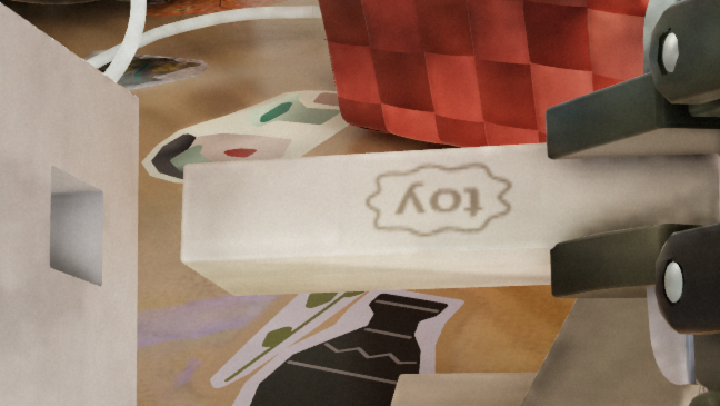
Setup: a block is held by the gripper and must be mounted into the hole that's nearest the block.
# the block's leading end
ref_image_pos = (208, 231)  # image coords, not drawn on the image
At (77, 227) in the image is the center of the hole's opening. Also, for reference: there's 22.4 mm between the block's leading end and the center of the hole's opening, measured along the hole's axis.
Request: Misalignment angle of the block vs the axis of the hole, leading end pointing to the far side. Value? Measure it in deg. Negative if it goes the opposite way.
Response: 3.7

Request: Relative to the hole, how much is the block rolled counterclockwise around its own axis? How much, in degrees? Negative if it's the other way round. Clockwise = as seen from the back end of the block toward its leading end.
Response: -5.1

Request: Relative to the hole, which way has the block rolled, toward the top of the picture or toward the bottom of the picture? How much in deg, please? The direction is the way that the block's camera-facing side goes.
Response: Up, 5.1°

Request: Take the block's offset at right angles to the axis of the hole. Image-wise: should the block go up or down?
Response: Up

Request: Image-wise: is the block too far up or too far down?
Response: Too far down

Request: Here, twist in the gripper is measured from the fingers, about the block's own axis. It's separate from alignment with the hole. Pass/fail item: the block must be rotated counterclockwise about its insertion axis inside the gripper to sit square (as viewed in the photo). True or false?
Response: True

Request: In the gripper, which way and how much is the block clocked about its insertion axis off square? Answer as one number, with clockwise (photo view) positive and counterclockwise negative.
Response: 8.6°

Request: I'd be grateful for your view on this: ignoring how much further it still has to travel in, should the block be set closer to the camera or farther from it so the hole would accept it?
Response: farther

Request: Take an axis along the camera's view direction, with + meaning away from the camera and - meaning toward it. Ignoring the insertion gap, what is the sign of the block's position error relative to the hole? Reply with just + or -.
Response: -

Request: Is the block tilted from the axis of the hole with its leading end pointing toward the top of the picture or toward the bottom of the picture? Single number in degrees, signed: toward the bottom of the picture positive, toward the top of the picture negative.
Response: 0.6

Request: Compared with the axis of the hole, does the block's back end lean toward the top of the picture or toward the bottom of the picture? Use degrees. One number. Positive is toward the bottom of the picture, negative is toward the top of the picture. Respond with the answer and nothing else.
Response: -0.6
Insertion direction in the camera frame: [-0.96, 0.05, 0.26]
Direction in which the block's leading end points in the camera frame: [-0.94, 0.06, 0.33]
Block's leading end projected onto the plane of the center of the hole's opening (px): (64, 236)
